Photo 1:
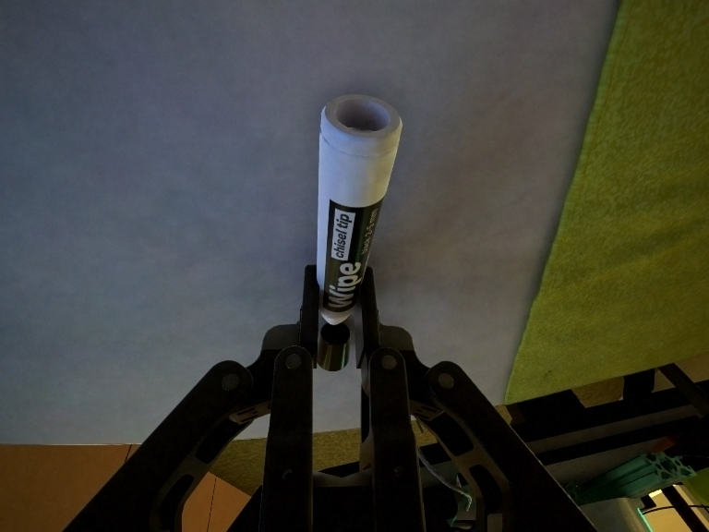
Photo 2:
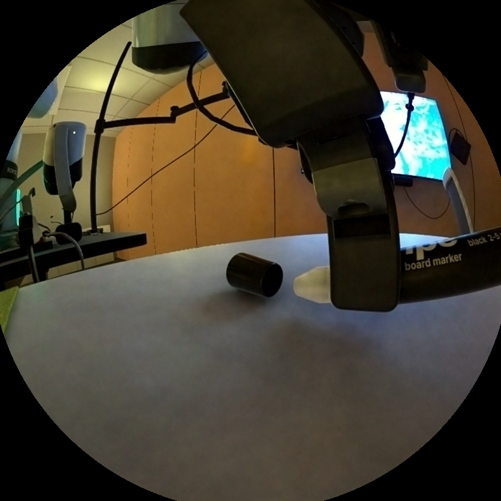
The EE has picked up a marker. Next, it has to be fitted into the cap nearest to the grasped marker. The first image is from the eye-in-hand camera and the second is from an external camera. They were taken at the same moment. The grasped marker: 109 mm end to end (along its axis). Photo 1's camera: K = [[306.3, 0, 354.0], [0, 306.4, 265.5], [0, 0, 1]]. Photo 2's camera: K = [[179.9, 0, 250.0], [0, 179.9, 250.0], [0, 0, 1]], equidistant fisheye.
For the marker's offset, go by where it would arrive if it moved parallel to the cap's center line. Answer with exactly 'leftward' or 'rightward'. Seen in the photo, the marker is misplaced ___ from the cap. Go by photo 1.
leftward
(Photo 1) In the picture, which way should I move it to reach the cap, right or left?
right
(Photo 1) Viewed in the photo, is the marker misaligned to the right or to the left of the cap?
Left
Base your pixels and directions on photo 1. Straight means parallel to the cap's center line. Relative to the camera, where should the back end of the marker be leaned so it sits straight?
Away from the camera
